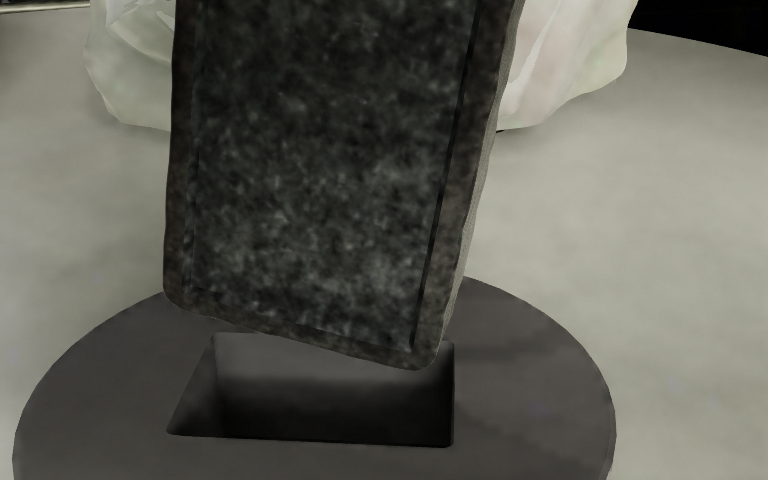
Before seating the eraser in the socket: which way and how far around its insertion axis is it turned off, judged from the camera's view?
clockwise 9°
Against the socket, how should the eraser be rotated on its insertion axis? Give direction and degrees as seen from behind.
Anticlockwise 9°
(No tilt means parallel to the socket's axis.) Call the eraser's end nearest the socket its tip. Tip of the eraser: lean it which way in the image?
Right
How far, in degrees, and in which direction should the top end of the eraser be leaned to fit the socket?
9° to the left
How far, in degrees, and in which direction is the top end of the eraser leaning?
9° to the right
